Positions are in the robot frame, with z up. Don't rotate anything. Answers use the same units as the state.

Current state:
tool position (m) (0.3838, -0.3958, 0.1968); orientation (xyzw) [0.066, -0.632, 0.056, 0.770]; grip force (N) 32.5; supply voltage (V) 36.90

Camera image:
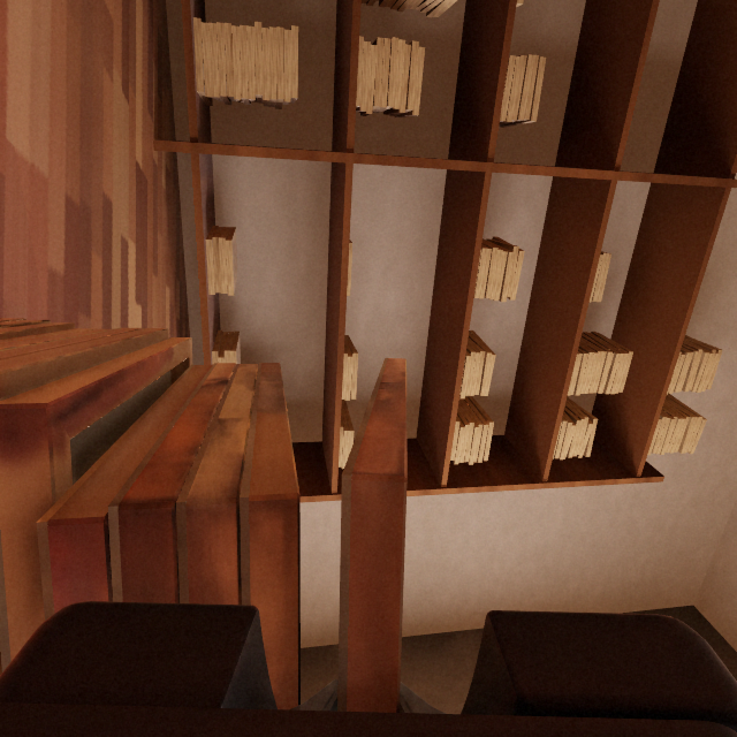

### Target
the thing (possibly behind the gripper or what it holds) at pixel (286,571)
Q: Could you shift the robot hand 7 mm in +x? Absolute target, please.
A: (0.3908, -0.3958, 0.1968)
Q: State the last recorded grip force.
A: 32.5 N
